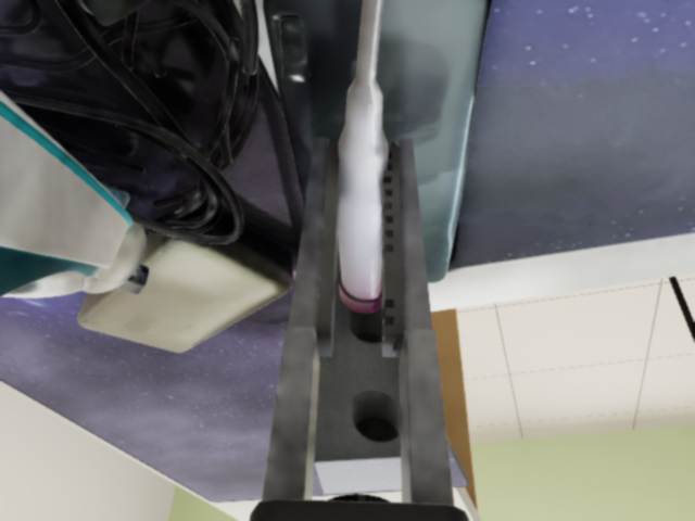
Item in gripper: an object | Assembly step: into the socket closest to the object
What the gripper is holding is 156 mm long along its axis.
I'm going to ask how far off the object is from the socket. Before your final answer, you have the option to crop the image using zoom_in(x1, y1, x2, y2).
zoom_in(280, 200, 480, 400)
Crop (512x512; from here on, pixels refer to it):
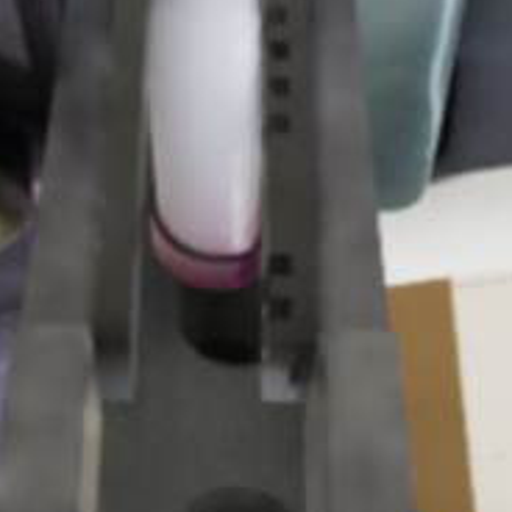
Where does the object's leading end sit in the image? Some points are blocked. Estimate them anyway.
x=207, y=243
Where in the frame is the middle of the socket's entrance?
x=229, y=311
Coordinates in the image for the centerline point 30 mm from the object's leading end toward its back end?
x=213, y=90
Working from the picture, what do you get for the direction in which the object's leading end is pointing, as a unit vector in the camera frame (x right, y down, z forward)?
[0.00, 0.63, 0.77]
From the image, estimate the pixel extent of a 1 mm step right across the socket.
7.3
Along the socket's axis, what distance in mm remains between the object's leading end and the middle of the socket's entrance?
14.2 mm
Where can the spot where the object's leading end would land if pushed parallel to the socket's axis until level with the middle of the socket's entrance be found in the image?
x=212, y=301
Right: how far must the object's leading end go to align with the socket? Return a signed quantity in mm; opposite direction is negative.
2.2
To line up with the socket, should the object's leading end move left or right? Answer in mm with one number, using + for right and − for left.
2.2
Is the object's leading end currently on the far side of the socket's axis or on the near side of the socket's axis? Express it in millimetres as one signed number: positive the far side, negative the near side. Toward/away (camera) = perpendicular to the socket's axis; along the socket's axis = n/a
1.8
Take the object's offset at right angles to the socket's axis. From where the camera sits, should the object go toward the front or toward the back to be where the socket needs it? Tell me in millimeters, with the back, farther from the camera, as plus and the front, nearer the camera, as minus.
-1.8 mm
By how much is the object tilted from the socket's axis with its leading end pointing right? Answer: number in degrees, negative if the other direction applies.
-4
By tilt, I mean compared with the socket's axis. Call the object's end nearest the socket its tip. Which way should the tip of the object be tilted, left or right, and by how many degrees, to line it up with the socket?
Right, 4 degrees
